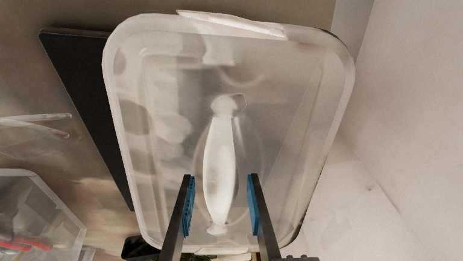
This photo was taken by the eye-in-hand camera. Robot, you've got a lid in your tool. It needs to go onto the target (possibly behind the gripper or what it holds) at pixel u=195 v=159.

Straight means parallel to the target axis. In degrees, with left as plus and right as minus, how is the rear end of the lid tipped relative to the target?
+4°

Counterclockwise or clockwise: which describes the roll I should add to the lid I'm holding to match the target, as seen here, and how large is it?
Clockwise, 2°.

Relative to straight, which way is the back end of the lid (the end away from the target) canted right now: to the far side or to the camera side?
Camera side

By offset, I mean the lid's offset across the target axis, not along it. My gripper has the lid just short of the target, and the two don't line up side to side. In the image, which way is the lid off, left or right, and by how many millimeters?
Right, 32.8 mm

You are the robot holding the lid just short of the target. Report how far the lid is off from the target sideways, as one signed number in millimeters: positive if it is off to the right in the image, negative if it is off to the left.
+32.8 mm

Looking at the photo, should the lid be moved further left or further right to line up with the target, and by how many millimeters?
Further left, 32.8 mm

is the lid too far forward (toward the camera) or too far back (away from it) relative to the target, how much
too far forward, 31.2 mm
